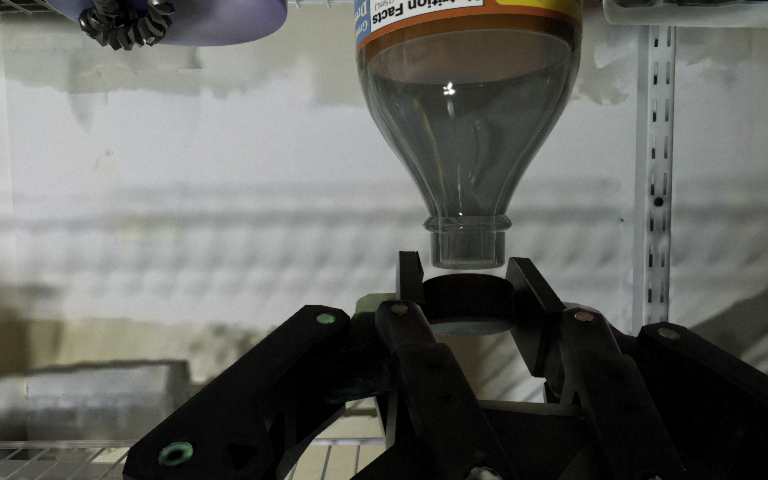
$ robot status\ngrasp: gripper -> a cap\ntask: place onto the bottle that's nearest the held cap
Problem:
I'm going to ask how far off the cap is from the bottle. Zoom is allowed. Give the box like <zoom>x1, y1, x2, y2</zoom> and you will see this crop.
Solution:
<zoom>420, 240, 560, 380</zoom>
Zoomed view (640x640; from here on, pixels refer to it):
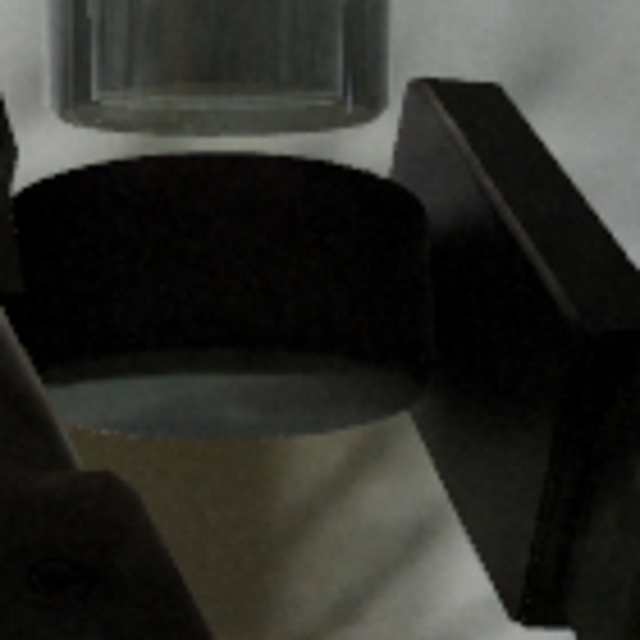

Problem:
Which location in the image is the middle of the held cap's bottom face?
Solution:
(208, 220)

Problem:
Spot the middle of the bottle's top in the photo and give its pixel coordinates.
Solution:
(214, 117)

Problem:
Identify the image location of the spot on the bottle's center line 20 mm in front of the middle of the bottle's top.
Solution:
(213, 391)

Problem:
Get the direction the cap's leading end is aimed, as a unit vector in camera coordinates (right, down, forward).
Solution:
[0.04, -0.92, 0.39]

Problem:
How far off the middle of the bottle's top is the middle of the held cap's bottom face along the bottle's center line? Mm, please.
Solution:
7 mm

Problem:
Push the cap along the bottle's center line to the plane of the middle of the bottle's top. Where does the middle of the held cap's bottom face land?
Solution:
(208, 122)

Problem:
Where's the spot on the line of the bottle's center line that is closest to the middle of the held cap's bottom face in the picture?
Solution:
(214, 213)

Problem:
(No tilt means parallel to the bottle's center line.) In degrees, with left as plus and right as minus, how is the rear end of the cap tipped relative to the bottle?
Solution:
-1.7°

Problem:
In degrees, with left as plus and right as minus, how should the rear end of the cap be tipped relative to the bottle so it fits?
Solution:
+1.7°

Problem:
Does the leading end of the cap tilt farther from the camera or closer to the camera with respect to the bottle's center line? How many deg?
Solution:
Farther, 27.1°

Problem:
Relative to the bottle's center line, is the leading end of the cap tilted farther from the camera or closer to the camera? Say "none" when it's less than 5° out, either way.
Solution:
Farther

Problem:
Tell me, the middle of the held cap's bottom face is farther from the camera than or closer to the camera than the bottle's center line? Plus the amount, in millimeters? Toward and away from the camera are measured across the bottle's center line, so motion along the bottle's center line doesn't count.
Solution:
Hard to tell from this view: somewhere between 11 mm closer and 2 mm farther. A closer look or another angle would help.

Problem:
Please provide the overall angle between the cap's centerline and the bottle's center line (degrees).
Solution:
27.1°
